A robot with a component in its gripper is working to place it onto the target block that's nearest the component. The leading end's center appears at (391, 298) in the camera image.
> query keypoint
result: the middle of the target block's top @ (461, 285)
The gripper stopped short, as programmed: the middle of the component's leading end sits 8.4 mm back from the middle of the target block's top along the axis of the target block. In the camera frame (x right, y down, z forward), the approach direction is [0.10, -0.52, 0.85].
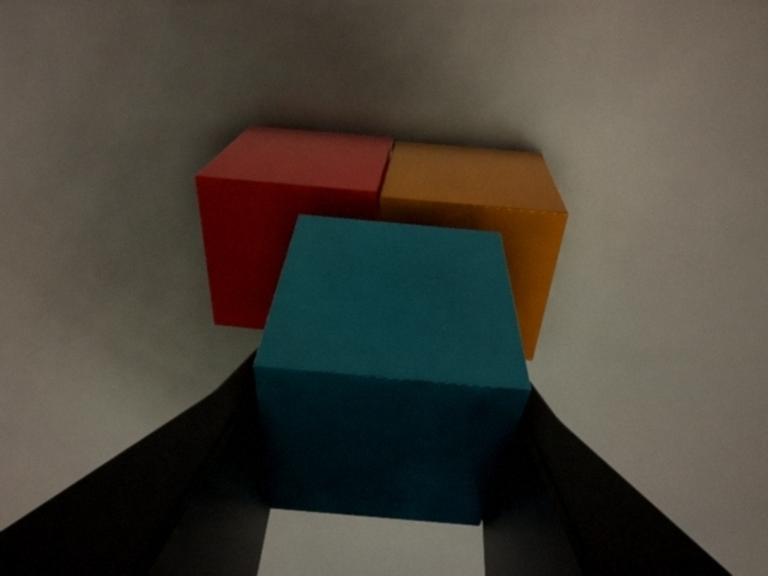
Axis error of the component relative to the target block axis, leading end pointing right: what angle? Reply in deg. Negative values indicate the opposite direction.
-3.1
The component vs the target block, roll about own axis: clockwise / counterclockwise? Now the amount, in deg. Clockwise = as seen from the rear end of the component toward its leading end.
1.9° clockwise
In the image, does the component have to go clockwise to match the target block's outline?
No.
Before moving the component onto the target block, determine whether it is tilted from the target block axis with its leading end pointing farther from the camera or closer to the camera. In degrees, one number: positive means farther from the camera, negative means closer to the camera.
-8.4
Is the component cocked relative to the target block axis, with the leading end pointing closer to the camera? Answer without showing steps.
Yes
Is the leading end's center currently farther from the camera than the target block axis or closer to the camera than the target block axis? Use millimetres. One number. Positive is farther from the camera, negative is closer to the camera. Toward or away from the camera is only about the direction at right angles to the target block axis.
-0.3
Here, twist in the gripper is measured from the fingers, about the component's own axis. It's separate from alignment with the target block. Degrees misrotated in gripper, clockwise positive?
+1.5°
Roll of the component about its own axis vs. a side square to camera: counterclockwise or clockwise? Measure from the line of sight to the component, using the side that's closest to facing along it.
Clockwise
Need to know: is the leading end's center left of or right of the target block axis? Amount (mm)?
15.5 mm left
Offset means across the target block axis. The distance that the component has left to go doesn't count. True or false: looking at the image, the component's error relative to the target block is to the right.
False
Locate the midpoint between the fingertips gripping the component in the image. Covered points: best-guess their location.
(393, 359)
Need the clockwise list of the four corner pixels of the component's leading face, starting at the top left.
(298, 213), (500, 231), (466, 367), (302, 353)
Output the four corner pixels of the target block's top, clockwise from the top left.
(379, 195), (570, 212), (533, 362), (371, 345)
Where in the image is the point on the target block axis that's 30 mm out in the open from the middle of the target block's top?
(464, 368)
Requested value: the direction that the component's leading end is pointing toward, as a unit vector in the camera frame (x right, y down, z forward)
[0.05, -0.64, 0.77]
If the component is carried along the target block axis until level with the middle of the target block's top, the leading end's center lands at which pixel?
(394, 279)
